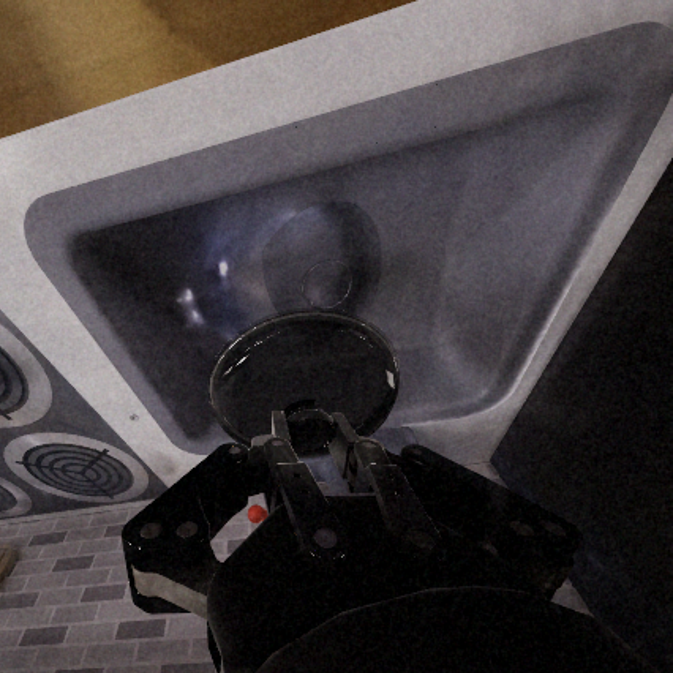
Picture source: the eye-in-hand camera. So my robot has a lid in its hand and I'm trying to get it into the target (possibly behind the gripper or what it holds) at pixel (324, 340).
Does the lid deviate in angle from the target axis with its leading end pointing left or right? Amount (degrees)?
left, 0.1 deg

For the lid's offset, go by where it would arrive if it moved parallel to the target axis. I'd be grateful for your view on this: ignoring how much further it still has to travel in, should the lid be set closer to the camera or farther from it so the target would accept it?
closer

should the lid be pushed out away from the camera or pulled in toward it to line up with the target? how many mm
pulled in toward the camera, 29.1 mm

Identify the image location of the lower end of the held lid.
[302, 393]

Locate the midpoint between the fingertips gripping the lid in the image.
[304, 427]

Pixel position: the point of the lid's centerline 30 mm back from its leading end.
[308, 429]

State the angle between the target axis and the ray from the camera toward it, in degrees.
34.9 deg

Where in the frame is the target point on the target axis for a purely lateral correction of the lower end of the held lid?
[327, 349]

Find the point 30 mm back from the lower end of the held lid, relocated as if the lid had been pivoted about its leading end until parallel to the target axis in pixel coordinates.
[307, 429]

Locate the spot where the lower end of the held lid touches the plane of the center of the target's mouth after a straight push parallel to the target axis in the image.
[300, 384]
